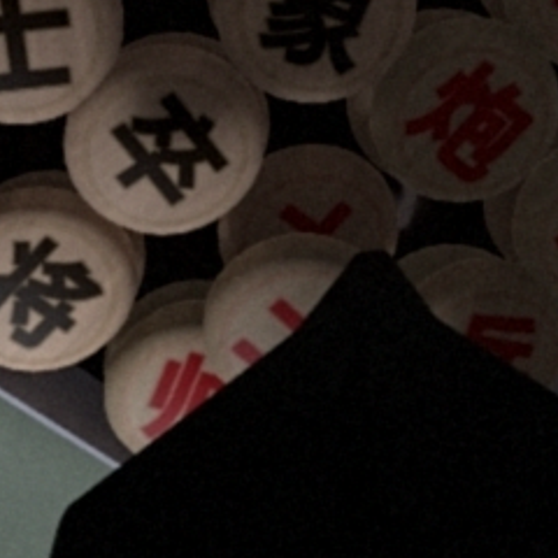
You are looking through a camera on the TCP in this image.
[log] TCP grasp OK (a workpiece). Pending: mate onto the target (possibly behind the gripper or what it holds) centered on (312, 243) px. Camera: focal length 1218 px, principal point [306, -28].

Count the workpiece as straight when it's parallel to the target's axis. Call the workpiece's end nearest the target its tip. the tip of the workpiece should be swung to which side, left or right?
left
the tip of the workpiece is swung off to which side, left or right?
right
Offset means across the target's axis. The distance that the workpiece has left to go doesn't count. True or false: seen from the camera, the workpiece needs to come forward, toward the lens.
True
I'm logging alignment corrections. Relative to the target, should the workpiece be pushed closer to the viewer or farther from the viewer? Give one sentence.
It should be pushed closer to the viewer.
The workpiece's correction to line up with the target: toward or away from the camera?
Toward
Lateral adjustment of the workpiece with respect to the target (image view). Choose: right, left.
Right
